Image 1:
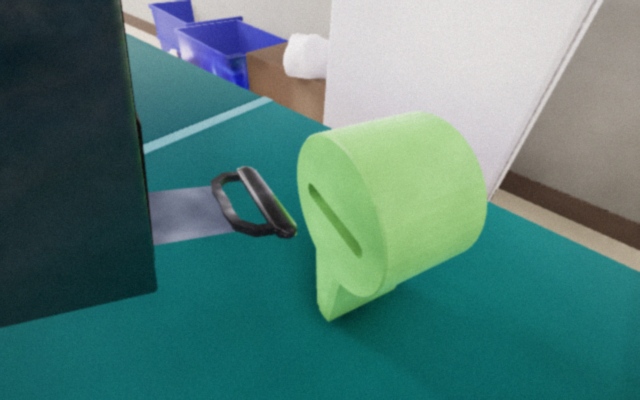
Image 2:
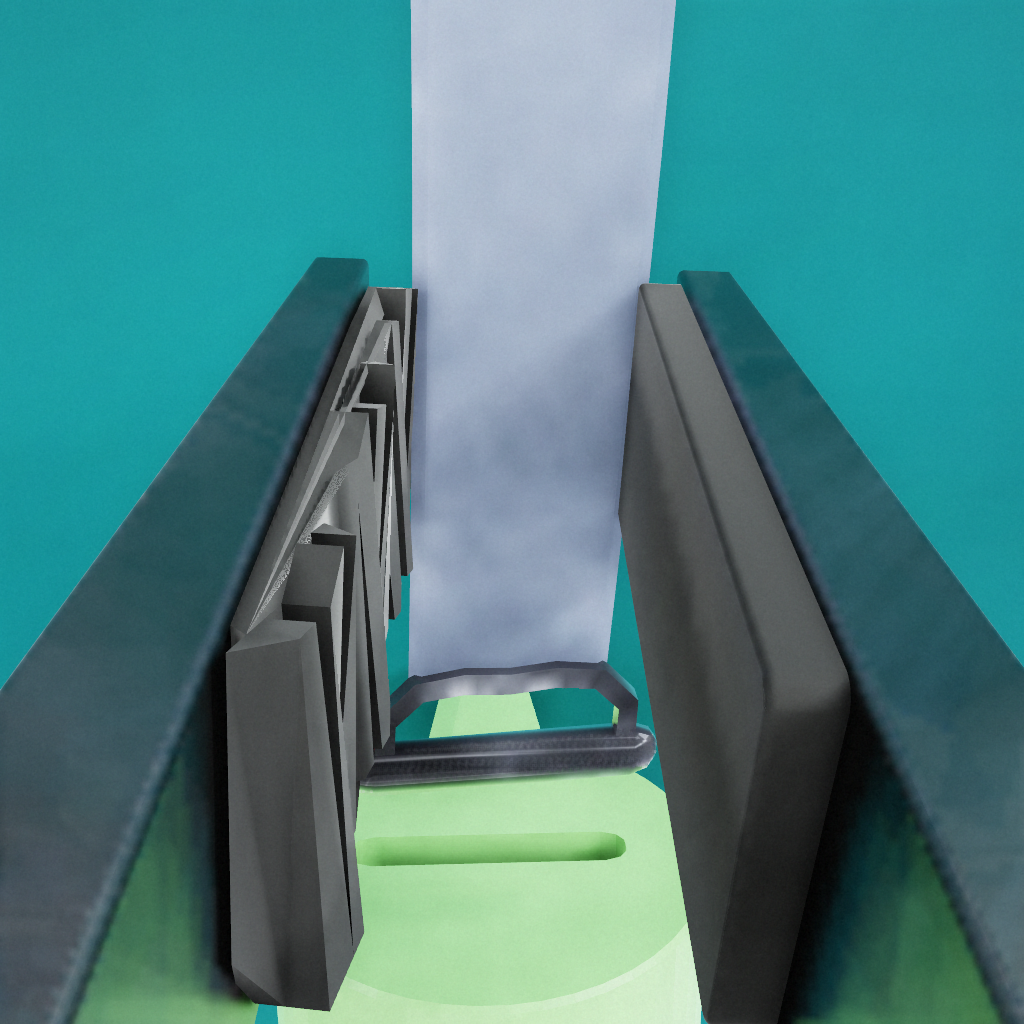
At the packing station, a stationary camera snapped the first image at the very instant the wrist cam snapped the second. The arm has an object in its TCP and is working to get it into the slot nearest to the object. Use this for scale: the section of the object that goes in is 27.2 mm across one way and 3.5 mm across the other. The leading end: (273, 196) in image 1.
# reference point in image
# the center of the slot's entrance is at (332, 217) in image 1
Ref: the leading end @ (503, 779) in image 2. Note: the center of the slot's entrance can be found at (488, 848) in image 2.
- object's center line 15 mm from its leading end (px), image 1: (205, 208)
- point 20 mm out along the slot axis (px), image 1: (262, 242)
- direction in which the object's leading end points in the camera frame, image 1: [0.85, -0.16, 0.50]
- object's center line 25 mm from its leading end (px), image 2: (500, 534)
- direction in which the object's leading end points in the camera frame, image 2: [0.01, 0.88, 0.47]
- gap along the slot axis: 16 mm
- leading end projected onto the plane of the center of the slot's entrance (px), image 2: (504, 926)
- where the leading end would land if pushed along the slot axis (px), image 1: (333, 179)

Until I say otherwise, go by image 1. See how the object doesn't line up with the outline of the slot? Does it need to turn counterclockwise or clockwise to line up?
clockwise

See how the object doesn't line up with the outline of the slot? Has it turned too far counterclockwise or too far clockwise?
counterclockwise

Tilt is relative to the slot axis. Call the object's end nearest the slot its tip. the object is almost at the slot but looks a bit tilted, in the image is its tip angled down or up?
its tip is angled down.

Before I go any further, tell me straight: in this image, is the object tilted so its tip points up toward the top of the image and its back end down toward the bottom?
No

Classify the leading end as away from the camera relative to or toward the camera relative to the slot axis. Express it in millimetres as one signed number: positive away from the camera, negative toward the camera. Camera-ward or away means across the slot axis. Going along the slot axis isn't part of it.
-8

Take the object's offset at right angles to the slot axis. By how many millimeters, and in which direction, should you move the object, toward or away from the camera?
8 mm away from the camera

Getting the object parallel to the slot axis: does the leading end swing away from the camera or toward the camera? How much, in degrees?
7° toward

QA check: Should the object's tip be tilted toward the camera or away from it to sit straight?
The tip should be tilted 7° toward the camera.

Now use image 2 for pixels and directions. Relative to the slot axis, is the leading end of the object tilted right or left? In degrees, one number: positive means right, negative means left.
0
